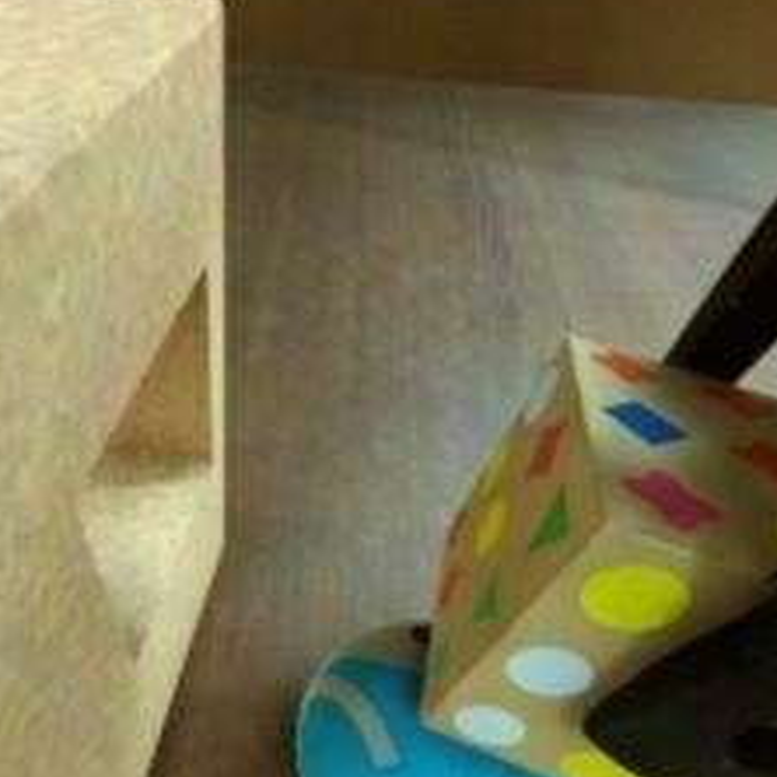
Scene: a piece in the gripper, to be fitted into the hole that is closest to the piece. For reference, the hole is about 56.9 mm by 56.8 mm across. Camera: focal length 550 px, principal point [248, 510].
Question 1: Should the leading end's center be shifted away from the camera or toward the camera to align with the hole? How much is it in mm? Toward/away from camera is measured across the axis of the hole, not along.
Unclear from this view: somewhere between 11.0 mm toward and 0.0 mm. A closer look or another angle would help.
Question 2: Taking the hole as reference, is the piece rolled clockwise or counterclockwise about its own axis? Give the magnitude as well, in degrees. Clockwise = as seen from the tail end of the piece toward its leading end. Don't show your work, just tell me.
clockwise, 11.1°
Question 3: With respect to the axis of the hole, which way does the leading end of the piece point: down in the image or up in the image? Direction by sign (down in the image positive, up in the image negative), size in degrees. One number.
-8.0
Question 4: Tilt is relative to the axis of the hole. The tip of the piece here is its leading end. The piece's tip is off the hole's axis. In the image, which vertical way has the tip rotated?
Up
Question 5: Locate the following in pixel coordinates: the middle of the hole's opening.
[169, 476]
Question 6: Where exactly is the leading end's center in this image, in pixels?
[490, 527]
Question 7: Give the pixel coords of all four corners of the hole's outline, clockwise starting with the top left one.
[207, 259], [213, 465], [134, 667], [73, 502]
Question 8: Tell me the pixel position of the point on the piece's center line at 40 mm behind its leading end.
[714, 608]
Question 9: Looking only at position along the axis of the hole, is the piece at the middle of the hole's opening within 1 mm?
no
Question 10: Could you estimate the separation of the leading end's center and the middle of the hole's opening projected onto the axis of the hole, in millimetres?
61.0 mm
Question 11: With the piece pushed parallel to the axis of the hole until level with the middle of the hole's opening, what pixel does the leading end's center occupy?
[177, 458]
